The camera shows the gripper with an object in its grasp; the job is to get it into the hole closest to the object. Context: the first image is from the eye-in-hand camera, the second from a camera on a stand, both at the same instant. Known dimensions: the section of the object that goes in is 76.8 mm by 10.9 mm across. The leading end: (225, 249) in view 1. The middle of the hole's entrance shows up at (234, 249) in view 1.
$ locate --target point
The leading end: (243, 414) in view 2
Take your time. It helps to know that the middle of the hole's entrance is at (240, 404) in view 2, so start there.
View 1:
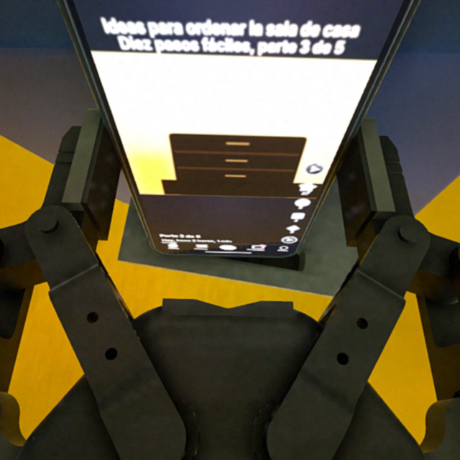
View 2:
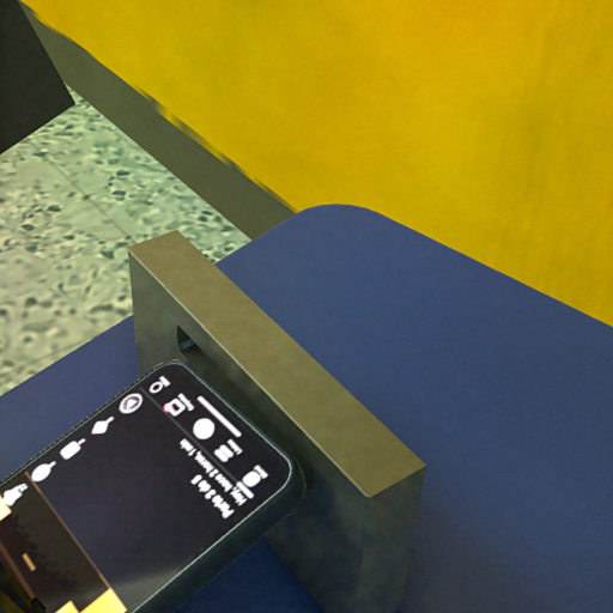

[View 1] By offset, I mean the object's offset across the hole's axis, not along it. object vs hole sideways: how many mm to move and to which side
5 mm, right
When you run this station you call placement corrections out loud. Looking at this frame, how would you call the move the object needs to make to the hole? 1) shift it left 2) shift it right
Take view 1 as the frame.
2
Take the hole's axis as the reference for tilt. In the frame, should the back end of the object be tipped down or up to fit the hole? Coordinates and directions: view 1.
down
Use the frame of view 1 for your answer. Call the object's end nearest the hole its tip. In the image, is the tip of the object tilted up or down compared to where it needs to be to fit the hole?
down
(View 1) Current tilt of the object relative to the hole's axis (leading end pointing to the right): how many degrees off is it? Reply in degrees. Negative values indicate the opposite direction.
-0.6
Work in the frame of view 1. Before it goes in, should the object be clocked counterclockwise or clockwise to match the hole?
clockwise
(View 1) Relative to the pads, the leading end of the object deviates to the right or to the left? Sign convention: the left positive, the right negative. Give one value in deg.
0.1
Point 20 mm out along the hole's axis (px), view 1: (236, 245)
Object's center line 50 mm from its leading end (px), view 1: (227, 200)
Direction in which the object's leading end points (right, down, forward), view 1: [-0.03, 0.45, 0.89]
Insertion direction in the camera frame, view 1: [-0.02, 0.16, 0.99]
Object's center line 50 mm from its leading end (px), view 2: (111, 519)
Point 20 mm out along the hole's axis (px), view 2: (184, 430)
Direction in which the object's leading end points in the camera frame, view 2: [0.76, -0.58, 0.29]
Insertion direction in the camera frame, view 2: [0.81, -0.34, 0.48]
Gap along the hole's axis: 2 mm
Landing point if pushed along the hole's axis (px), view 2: (249, 412)
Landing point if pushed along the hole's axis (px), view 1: (225, 249)
